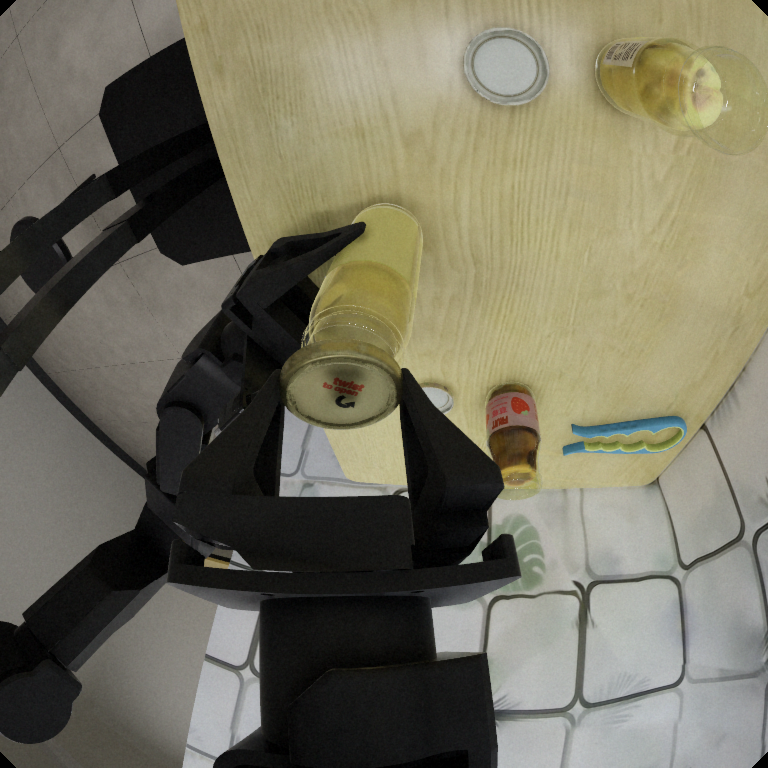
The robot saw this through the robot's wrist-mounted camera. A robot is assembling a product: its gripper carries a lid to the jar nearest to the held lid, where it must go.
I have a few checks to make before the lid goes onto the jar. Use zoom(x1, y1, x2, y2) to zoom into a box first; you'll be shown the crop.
zoom(210, 230, 450, 470)
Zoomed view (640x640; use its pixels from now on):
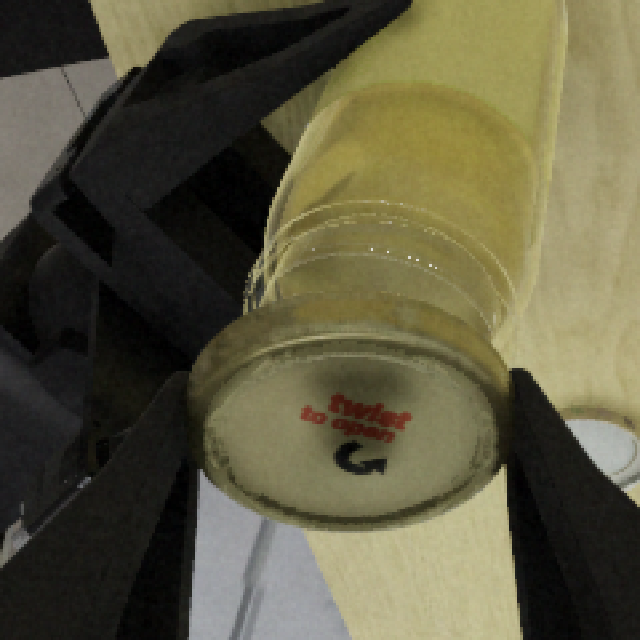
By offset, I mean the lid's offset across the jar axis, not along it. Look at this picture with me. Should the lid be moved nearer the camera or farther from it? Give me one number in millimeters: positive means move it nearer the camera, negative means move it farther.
-2 mm
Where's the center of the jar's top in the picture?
(373, 350)
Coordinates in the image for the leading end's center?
(350, 408)
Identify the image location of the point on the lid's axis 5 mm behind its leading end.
(350, 430)
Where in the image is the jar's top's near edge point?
(402, 251)
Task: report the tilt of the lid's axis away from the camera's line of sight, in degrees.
49.4°
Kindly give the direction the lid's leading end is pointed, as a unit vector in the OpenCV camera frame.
[-0.07, -0.76, 0.64]
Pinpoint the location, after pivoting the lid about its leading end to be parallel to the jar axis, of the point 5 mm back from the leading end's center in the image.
(344, 430)
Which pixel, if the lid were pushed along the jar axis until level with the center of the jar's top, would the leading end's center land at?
(369, 341)
